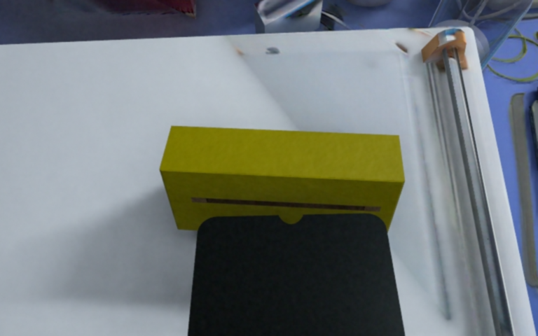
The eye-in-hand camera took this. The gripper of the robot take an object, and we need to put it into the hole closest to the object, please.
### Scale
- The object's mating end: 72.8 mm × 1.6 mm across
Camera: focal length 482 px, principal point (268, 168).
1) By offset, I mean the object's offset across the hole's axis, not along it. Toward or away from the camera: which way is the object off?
Toward the camera

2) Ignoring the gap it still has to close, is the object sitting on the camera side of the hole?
Yes

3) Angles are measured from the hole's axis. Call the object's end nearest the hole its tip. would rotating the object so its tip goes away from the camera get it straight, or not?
yes

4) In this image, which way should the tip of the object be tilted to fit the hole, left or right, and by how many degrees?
Right, 4.5 degrees

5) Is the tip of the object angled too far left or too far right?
Too far left

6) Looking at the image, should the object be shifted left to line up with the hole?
Yes

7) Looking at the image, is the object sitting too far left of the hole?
No

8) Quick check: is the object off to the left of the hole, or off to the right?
It's off to the right.
